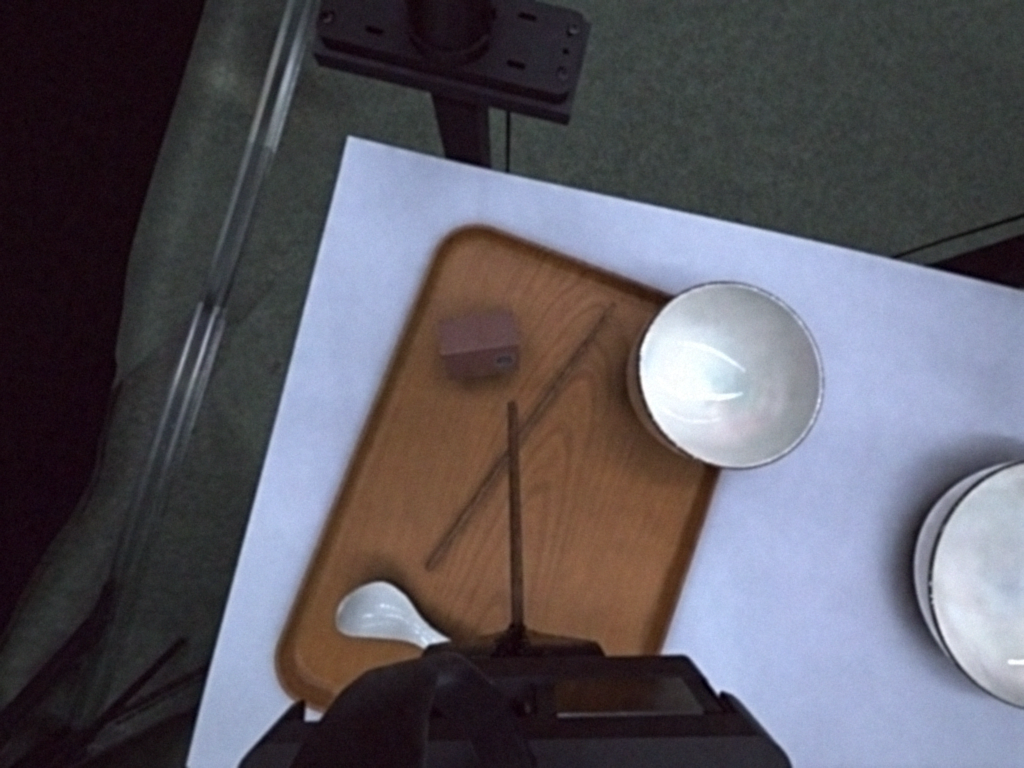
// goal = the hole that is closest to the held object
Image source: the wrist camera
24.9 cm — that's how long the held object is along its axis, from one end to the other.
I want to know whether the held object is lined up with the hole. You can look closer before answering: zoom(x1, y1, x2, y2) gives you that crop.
zoom(440, 310, 590, 460)
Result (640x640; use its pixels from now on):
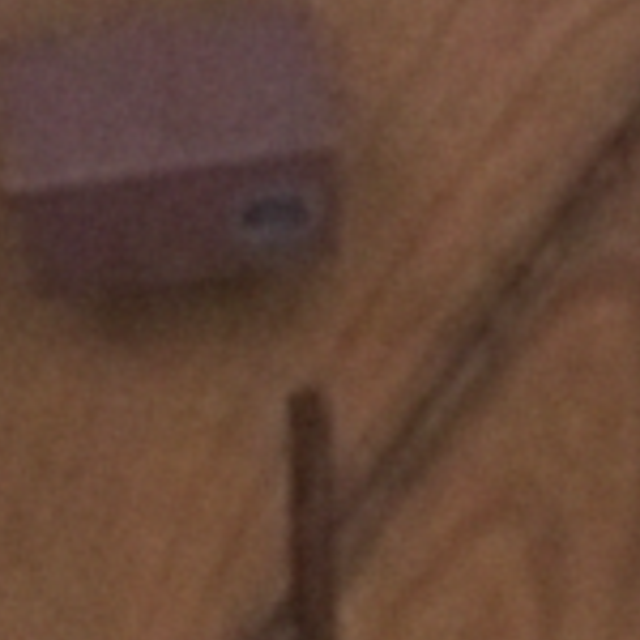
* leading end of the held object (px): (308,397)
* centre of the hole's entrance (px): (274,215)
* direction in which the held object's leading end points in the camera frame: [-0.02, -0.85, 0.53]
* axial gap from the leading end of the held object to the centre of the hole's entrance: 35 mm
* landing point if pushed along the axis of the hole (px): (272,194)
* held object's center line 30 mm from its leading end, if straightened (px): (344,598)
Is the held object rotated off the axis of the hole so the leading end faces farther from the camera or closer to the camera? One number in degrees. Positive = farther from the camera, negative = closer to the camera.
3
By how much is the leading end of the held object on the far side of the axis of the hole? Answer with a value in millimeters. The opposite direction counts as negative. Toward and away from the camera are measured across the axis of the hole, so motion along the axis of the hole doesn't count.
-6
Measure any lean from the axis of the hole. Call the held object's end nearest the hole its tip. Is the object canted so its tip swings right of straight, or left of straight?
Right
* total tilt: 8°
